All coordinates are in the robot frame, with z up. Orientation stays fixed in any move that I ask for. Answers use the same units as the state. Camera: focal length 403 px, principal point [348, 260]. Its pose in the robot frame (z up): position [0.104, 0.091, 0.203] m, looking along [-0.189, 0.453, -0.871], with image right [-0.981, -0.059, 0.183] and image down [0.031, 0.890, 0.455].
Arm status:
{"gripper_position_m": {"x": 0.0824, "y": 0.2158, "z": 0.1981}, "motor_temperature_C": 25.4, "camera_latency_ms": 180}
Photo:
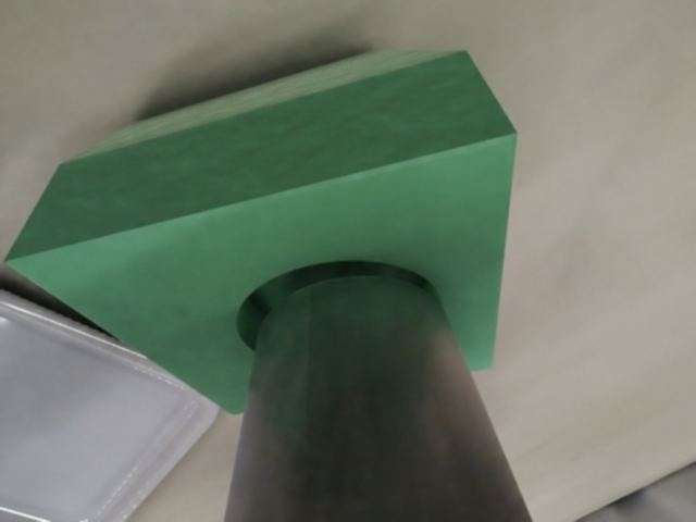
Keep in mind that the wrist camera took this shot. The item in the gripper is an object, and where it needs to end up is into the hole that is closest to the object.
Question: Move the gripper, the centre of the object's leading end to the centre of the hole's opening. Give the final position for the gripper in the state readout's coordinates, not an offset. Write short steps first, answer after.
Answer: Now at {"x": 0.0824, "y": 0.2158, "z": 0.1981}
Move by {"x": 0.0035, "y": -0.0007, "z": -0.0033}
x: 0.0824 + 0.0035 = 0.0859
y: 0.2158 - 0.0007 = 0.2151
z: 0.1981 - 0.0033 = 0.1948
Answer: {"x": 0.0859, "y": 0.2151, "z": 0.1948}
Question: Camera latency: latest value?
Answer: 180 ms
